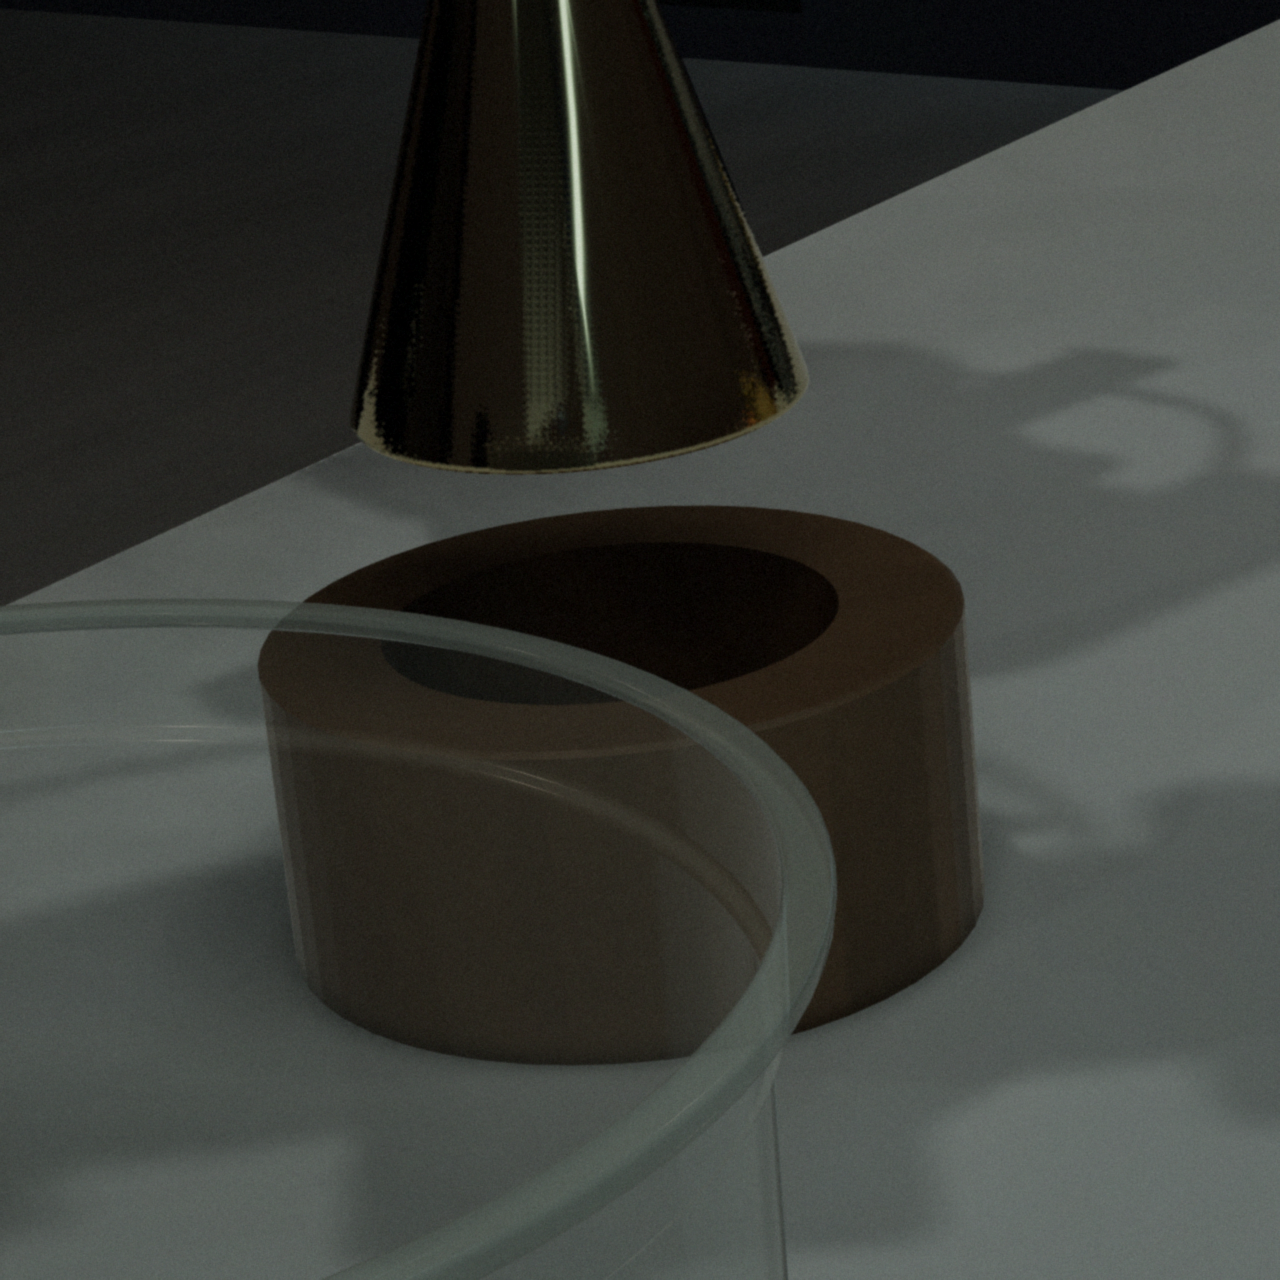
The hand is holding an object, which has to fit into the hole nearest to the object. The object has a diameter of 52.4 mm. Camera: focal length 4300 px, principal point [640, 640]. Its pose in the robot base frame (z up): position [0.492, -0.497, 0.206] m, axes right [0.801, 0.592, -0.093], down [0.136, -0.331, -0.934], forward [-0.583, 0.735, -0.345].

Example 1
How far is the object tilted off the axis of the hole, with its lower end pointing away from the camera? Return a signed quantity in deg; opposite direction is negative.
1
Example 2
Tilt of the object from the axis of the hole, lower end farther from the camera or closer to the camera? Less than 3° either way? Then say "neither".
neither
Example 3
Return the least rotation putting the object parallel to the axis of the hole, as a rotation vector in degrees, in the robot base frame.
[0, -1, 0]
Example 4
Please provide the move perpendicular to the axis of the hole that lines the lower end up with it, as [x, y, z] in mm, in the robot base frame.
[0.5, 0.7, 0.0]
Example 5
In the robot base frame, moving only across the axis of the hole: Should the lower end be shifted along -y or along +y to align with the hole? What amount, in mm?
0.7 mm +y
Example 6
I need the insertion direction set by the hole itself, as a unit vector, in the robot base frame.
[0.00, 0.00, -1.00]
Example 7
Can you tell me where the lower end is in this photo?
[579, 399]
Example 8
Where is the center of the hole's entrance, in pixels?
[609, 619]
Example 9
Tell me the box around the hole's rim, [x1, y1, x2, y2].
[381, 542, 838, 704]
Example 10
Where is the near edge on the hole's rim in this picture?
[618, 701]
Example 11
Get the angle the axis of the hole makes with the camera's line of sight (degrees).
70
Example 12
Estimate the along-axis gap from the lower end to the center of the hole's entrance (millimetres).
27.0
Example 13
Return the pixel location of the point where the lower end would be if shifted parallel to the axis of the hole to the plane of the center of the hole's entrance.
[602, 621]
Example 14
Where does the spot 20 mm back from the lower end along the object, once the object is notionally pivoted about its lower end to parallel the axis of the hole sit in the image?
[562, 228]
